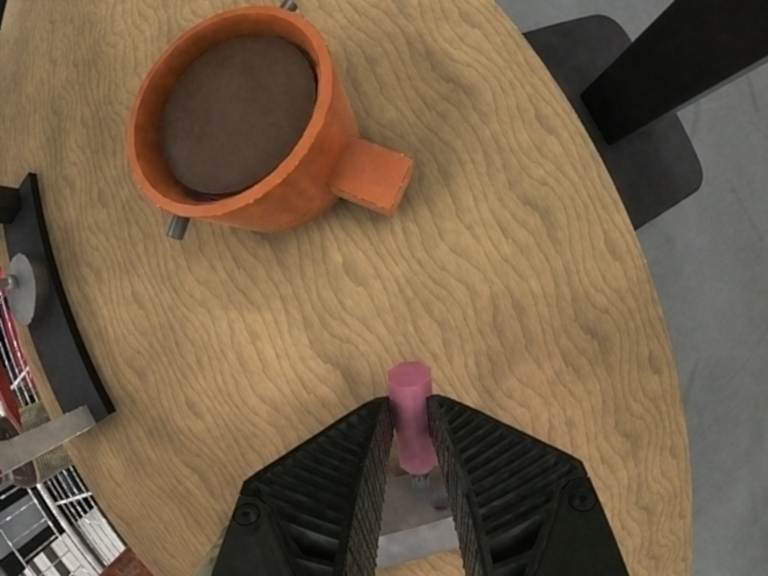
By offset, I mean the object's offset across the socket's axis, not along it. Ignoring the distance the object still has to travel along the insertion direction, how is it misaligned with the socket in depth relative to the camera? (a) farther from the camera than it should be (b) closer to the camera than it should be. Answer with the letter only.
a
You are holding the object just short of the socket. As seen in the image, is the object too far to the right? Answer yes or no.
No
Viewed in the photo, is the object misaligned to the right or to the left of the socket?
Left
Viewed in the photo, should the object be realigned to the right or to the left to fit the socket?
Right
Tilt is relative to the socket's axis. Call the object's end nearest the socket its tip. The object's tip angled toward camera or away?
toward
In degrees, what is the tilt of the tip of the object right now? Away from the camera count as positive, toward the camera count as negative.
-5.1°
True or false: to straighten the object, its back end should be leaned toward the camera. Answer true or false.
true
